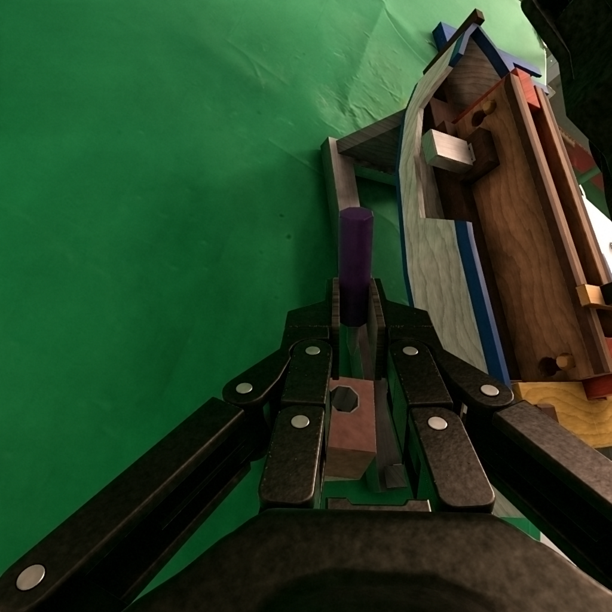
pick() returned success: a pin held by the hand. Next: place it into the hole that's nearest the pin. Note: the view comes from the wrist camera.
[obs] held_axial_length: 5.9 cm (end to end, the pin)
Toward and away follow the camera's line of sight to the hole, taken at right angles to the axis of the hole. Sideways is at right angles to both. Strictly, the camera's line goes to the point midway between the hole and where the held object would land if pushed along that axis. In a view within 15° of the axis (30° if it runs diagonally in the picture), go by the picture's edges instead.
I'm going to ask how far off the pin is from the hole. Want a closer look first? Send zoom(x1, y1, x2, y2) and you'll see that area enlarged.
zoom(250, 240, 450, 440)
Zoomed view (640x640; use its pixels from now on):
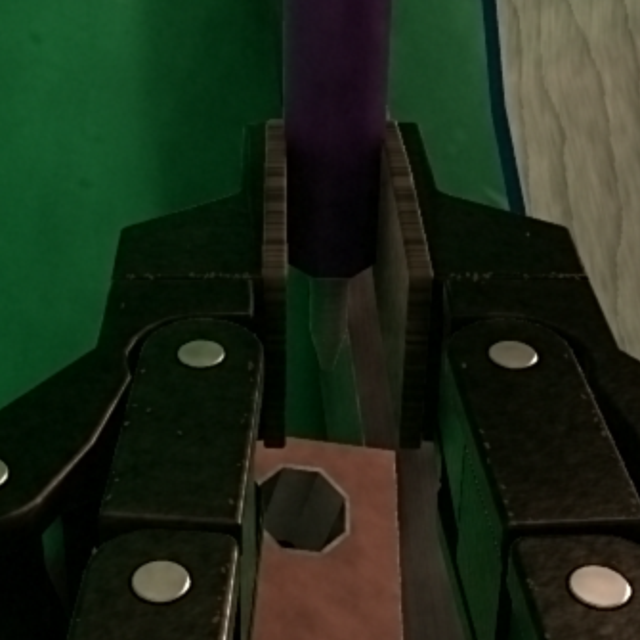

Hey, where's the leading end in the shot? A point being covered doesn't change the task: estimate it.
[327, 367]

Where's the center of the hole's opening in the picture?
[300, 508]

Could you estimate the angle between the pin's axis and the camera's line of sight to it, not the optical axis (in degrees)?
51°

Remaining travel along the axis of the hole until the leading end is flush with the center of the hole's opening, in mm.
31.5 mm

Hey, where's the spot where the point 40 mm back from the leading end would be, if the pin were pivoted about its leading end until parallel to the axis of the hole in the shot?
[412, 146]

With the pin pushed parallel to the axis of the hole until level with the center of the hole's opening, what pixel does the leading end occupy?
[277, 495]

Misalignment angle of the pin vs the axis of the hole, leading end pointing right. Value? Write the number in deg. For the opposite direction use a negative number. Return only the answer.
15

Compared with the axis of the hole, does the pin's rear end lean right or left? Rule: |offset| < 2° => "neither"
left

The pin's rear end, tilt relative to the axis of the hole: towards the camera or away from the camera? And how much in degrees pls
away, 11°

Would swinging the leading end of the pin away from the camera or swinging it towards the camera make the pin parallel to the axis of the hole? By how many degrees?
away, 11°

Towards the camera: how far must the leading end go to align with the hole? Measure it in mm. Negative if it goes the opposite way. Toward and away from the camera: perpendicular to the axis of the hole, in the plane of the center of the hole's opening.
0.6
